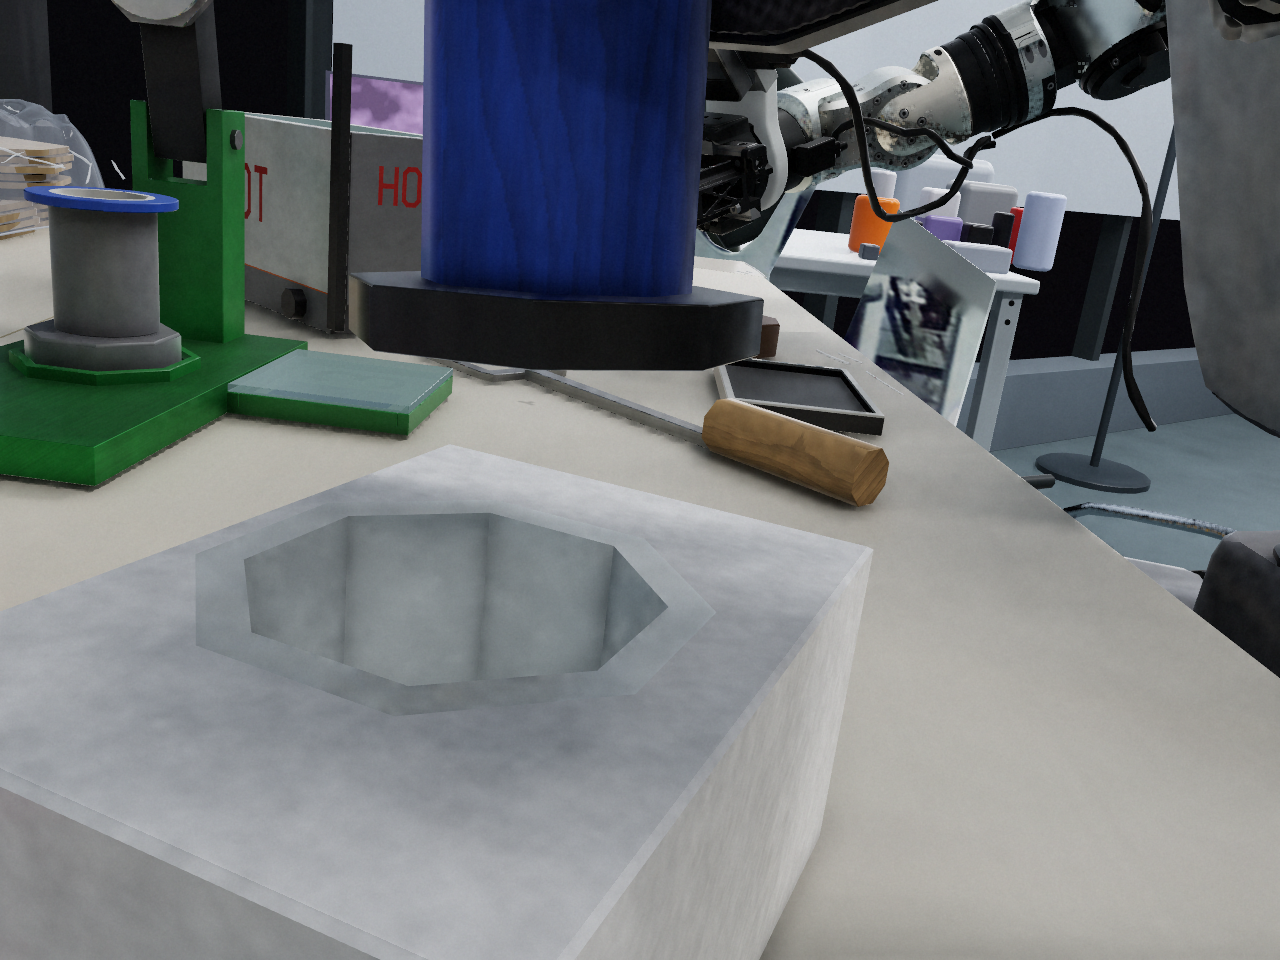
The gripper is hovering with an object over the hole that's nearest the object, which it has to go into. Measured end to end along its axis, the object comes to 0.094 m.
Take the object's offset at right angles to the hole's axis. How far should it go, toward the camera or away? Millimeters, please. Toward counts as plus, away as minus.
+5.3 mm
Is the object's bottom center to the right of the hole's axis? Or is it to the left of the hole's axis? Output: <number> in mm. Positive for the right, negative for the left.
+9.6
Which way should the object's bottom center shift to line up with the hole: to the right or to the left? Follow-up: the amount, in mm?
9.6 mm left
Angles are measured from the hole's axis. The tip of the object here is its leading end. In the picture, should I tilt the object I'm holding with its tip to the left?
Yes
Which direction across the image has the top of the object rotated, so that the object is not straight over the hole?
Left
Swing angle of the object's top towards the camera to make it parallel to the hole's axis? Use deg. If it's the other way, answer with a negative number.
+4.8
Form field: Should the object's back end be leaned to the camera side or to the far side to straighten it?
The back end should be leaned 4.8° to the camera side.
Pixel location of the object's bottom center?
(554, 343)
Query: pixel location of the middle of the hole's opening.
(456, 583)
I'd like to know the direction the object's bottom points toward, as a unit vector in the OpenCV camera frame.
[-0.06, 0.97, 0.23]
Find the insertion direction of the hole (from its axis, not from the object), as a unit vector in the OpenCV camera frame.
[-0.11, 0.95, 0.30]
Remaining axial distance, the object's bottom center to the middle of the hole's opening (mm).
29.9 mm
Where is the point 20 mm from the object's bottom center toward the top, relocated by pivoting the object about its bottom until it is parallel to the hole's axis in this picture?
(568, 173)
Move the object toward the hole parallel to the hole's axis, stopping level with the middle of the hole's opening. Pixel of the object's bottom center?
(534, 571)
